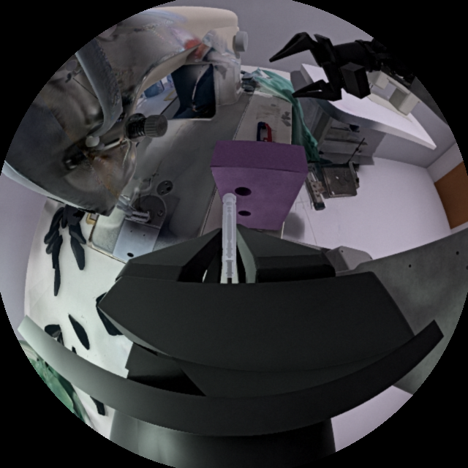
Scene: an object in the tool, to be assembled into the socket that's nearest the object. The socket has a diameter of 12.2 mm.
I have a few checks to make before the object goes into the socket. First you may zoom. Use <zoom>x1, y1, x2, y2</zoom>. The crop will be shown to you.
<zoom>200, 160, 300, 260</zoom>
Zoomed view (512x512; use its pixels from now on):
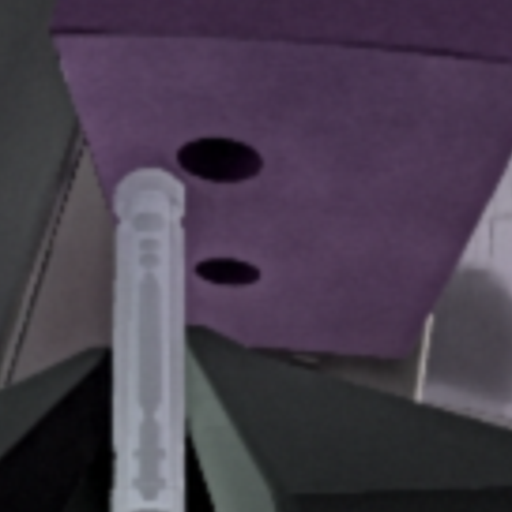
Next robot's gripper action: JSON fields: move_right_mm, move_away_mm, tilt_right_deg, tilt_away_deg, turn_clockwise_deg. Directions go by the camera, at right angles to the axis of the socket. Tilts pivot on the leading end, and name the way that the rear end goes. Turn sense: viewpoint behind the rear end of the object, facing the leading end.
{"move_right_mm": 9.5, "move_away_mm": -5.4, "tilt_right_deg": -7, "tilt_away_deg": 1, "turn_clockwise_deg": 0}
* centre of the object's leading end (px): x=150, y=181
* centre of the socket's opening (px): x=219, y=161
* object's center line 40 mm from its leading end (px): x=149, y=449
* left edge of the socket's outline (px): x=176, y=155
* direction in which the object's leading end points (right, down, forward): [-0.01, -0.95, 0.30]
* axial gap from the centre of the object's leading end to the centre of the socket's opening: 1.7 mm
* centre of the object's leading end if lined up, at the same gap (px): x=218, y=171
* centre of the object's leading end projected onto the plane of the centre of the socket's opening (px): x=151, y=171
